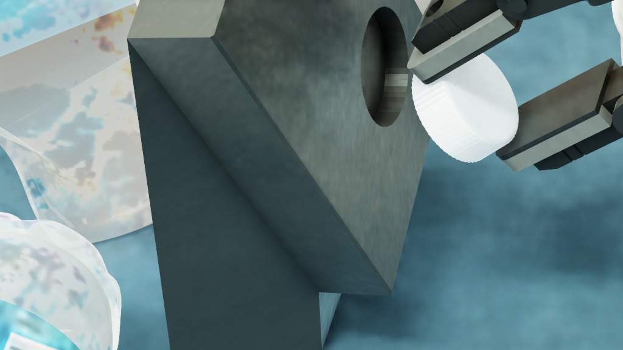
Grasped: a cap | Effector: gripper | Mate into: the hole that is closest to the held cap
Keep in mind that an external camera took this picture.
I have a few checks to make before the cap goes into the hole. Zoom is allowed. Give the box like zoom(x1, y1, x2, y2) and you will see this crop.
zoom(230, 0, 540, 310)
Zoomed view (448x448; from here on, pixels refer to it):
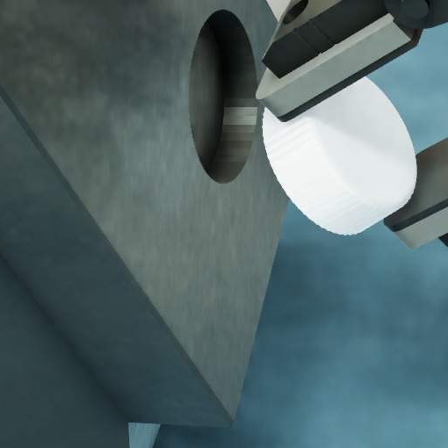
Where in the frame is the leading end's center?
(319,161)
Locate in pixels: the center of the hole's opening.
(224,96)
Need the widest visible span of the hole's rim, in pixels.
174
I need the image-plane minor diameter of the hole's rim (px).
69
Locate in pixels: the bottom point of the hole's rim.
(223,183)
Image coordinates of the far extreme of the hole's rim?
(257,97)
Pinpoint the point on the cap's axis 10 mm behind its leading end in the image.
(357,138)
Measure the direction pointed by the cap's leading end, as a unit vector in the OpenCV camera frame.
[-0.67, 0.41, 0.61]
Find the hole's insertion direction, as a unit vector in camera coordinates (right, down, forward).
[-0.90, -0.02, 0.43]
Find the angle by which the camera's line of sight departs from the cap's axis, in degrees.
57
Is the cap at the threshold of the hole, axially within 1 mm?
No
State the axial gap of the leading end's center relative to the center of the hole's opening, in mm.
18.3
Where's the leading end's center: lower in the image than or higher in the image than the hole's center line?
Lower
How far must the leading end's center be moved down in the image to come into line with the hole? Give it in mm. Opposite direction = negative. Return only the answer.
-12.5
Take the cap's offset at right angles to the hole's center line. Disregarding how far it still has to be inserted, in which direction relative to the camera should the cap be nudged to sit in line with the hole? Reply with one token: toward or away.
toward
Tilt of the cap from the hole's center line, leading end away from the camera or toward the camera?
Away
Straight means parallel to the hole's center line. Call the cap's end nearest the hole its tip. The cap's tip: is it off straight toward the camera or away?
Away, by 16°.
